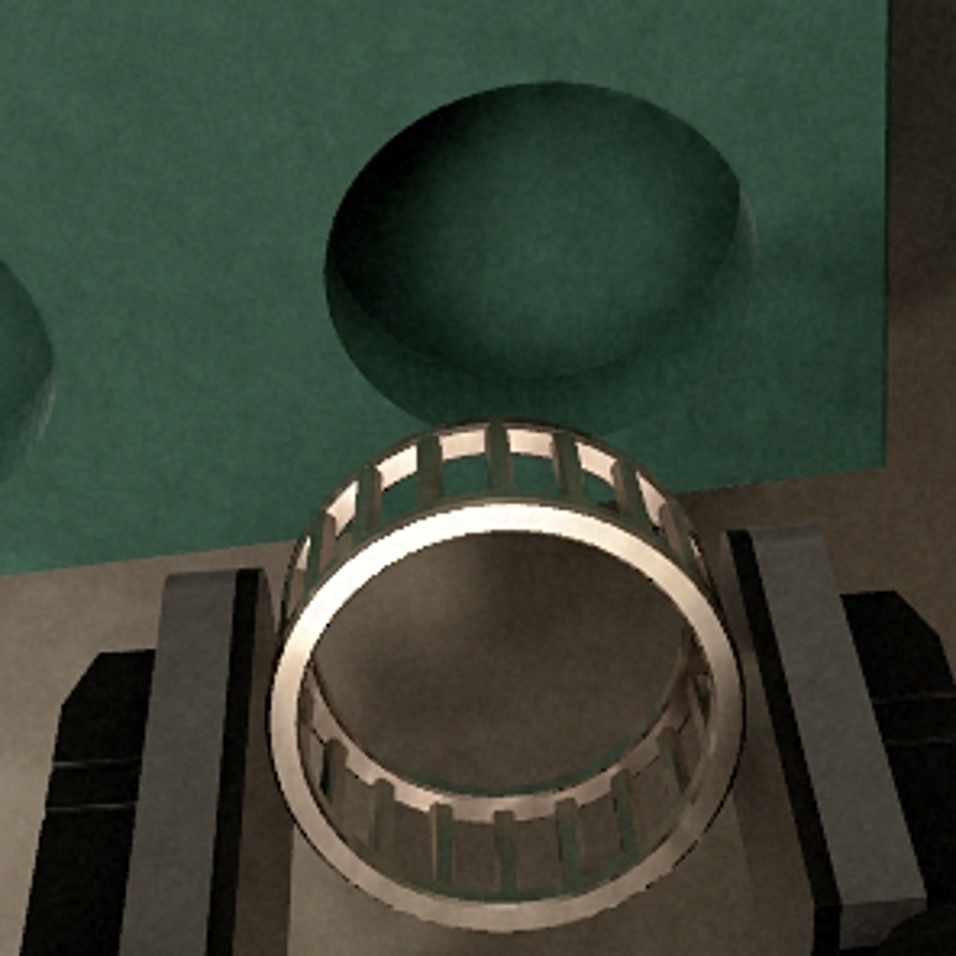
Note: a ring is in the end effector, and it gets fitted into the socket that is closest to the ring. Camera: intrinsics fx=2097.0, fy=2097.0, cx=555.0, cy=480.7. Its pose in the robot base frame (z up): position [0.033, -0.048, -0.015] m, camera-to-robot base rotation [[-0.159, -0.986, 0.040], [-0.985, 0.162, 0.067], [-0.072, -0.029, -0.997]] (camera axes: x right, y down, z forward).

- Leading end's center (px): [498, 620]
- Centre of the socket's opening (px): [542, 276]
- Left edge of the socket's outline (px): [326, 300]
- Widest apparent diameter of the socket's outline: 435 px
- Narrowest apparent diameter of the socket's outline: 361 px
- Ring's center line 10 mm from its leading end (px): [503, 676]
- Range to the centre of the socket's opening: 18.6 cm
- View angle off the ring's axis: 24°
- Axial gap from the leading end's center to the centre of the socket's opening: 36.0 mm
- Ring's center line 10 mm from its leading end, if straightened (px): [507, 713]
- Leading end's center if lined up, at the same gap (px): [580, 543]
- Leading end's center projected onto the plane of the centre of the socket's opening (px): [474, 347]
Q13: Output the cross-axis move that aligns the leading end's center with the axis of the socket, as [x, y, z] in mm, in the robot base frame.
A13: [4.8, -7.4, 4.0]
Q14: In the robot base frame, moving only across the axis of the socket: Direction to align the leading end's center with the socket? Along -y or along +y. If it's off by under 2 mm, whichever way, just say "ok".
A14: -y
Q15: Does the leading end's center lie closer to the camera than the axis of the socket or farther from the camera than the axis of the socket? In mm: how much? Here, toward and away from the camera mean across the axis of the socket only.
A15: 6.9 mm farther
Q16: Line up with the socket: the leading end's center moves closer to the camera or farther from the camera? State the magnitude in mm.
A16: 6.9 mm closer
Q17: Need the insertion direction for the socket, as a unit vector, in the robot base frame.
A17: [0.67, 0.03, -0.74]
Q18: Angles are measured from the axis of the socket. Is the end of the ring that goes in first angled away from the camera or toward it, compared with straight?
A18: away
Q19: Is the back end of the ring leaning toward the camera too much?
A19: Yes
